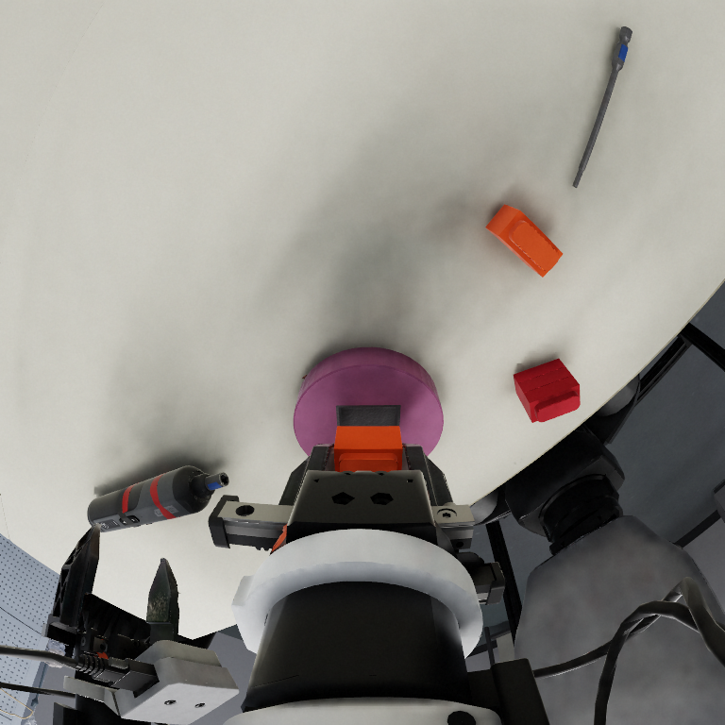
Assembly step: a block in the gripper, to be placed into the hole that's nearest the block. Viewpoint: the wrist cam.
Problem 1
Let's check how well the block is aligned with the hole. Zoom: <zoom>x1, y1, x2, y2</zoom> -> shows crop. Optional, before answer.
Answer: <zoom>300, 370, 440, 510</zoom>
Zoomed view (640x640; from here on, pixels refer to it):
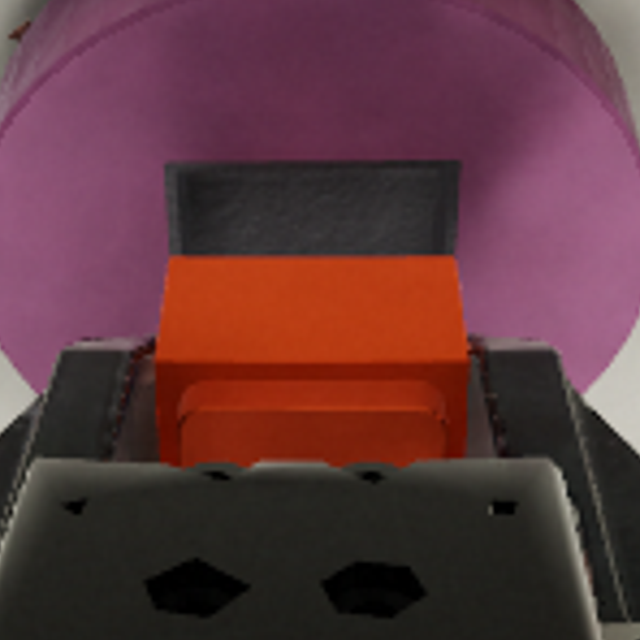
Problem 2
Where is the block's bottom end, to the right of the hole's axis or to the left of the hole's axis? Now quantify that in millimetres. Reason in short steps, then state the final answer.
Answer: Leading end at [312, 374], hole at [312, 273]
Gap along the axis ≈ 20.1 mm
Pushed straight in, it lands at [310, 258]
Its miss has a component of 1.8 px to the left
Scale that way ≈ 8.19 px/mm
Offset = 1.8 / 8.19 = 0.2 mm
Answer: Left, 0.2 mm
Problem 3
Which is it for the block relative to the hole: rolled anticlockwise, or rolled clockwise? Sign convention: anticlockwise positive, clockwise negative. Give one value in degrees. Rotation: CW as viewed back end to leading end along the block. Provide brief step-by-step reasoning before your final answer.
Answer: Across its leading end, its midline runs from [174, 373] to [450, 373]
Matched to the hole, that would run from [174, 373] to [450, 372]
So it's rolled about 0°
Answer: 0
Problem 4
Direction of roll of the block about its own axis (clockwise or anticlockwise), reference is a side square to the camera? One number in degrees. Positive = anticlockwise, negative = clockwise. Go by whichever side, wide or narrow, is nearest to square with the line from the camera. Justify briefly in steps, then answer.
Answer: Across its leading end, its midline runs from [174, 373] to [450, 373]
Square to the camera, that would run from [174, 373] to [450, 373]
So it's rolled about 0°
Answer: 0
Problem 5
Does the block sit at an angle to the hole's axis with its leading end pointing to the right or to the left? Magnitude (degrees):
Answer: 0°
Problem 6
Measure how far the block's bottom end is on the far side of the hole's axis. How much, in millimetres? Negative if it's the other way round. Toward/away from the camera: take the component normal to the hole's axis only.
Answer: -2.4
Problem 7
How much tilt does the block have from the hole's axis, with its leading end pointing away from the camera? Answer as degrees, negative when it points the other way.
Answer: 10
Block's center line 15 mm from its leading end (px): [312, 454]
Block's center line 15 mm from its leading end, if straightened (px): [313, 472]
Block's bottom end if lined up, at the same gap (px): [314, 389]
